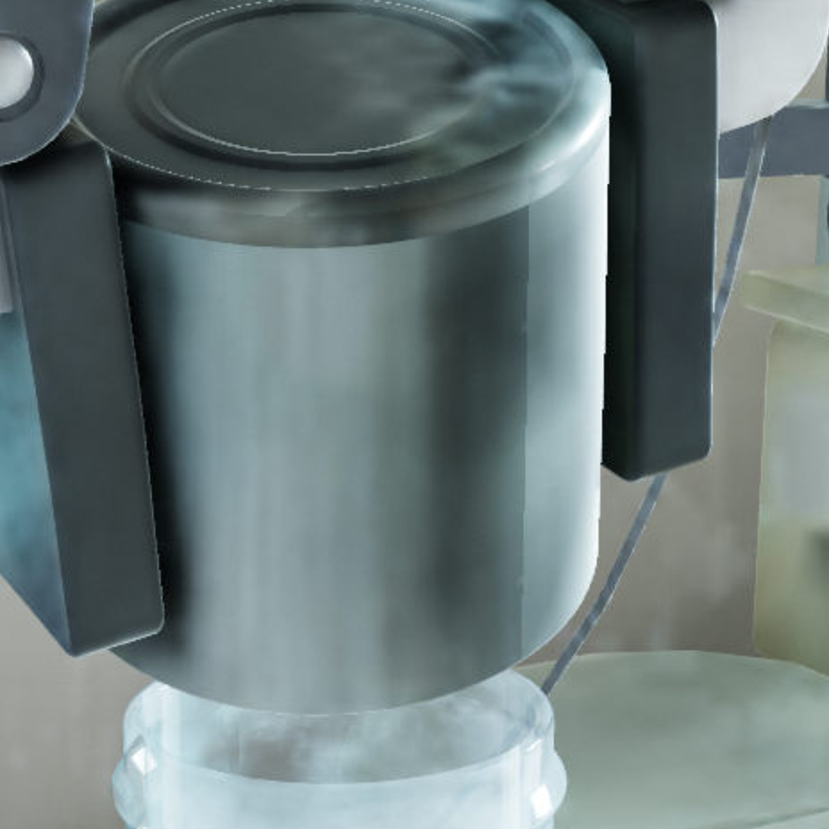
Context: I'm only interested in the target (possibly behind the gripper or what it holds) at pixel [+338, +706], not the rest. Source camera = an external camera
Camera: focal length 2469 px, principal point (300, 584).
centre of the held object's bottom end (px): (326, 545)
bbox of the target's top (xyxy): [122, 638, 556, 788]
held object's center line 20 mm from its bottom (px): (323, 332)
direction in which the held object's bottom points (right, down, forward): [0.02, 0.79, 0.62]
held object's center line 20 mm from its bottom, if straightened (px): (325, 297)
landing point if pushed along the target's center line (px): (327, 695)
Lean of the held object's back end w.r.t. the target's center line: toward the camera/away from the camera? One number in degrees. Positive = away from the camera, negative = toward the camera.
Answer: -20
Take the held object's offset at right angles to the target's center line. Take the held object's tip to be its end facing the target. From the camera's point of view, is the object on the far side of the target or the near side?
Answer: The far side
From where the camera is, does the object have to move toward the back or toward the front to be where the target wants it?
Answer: front
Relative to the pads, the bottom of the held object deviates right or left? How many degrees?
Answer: 1° right
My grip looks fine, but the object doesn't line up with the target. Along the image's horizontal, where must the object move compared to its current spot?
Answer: To the right of it.
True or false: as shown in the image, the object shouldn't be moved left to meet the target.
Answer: True
